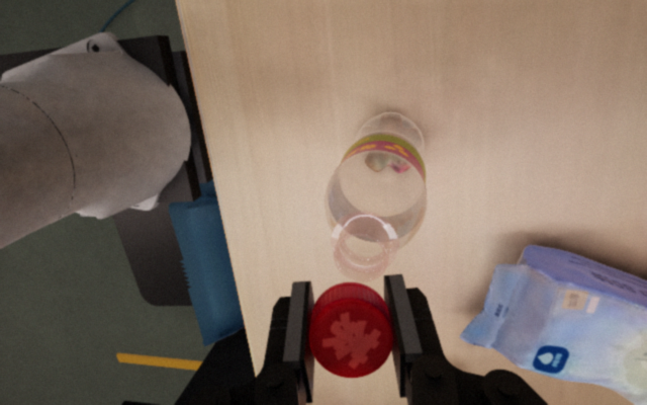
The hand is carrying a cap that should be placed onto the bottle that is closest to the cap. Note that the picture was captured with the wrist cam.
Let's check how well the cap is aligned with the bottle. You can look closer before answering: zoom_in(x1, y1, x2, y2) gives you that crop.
zoom_in(260, 160, 460, 360)
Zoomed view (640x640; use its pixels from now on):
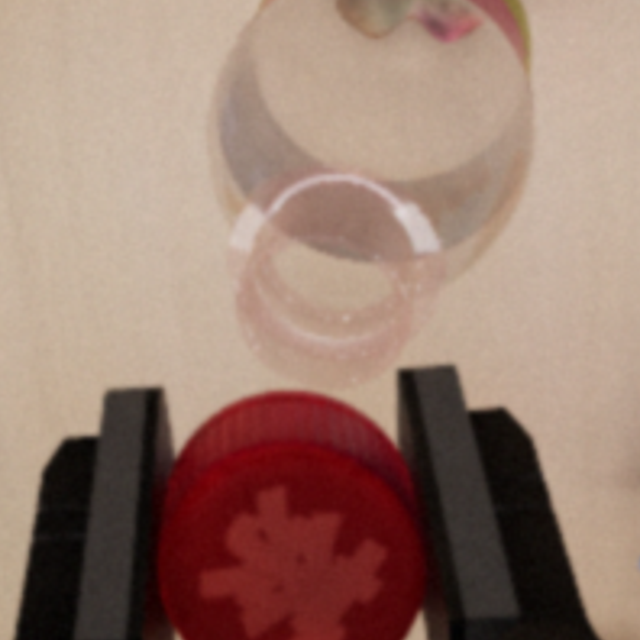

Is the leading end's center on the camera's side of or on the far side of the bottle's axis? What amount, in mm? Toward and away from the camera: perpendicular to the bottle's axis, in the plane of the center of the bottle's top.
6.9 mm to the far side

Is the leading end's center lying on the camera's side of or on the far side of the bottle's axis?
far side

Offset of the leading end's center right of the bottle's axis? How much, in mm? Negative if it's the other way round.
1.8

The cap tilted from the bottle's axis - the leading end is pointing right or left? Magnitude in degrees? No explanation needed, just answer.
6° left

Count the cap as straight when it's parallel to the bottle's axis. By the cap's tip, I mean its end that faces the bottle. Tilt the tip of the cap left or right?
Right

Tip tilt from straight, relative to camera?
15° away from the camera.

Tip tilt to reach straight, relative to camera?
15° toward the camera.
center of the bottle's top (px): (322,313)
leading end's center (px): (289,509)
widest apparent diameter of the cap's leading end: 250 px
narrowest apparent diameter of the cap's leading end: 236 px
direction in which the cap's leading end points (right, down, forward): [0.05, -0.13, 0.99]
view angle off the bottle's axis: 29°
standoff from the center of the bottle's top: 35.0 mm
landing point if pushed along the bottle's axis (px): (324,358)
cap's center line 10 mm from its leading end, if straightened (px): (276,565)
